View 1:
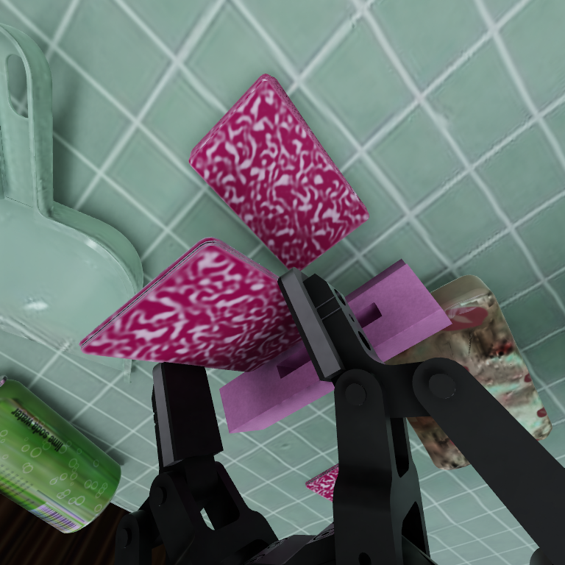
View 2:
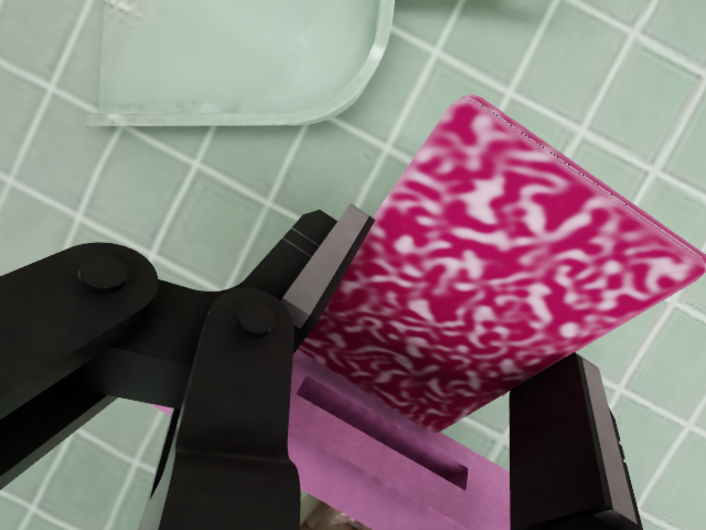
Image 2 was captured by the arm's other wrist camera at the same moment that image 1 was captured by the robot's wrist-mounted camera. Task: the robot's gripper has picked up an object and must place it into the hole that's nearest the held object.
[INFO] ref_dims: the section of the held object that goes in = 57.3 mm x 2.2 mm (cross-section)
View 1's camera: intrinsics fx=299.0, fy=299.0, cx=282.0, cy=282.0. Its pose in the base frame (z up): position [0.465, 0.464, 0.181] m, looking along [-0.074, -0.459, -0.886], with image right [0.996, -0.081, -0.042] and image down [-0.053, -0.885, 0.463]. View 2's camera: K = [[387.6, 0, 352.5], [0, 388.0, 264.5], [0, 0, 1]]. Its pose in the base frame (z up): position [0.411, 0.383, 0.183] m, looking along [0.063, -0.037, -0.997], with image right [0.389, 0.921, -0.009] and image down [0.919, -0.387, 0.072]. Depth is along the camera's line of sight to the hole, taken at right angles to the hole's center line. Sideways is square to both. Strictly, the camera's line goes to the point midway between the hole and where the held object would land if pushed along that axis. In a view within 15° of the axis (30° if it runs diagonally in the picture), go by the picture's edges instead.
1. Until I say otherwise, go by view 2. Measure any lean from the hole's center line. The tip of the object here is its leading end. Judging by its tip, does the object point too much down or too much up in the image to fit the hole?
up
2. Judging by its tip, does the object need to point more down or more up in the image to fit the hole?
down
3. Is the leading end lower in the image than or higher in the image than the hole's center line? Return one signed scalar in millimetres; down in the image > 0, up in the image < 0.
-15
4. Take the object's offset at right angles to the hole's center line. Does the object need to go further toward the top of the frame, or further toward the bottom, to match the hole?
Further toward the bottom
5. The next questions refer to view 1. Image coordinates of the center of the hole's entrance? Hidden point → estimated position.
(324, 342)
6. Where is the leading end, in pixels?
(292, 344)
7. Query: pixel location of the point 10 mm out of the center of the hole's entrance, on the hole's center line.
(315, 339)
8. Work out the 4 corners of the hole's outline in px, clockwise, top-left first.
(275, 365), (374, 302), (382, 315), (280, 379)
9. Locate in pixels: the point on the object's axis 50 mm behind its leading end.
(227, 325)
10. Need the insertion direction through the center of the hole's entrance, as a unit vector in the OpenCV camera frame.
[0.57, 0.30, 0.76]
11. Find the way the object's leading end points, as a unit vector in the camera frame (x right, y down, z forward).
[0.52, 0.31, 0.80]
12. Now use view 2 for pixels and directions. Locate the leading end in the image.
(362, 387)
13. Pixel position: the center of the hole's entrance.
(384, 432)
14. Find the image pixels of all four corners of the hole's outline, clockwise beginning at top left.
(305, 375), (468, 468), (466, 491), (296, 394)
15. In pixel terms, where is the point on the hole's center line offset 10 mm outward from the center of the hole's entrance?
(399, 419)
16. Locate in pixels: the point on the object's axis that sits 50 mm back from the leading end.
(459, 300)
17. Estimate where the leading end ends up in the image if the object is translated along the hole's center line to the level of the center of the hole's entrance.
(353, 397)
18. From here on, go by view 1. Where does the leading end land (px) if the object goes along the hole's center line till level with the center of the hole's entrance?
(299, 346)
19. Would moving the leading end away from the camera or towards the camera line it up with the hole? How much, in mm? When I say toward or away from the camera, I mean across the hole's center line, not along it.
Towards, 14 mm
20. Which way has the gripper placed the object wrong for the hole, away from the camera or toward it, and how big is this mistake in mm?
Away from the camera, 14 mm.
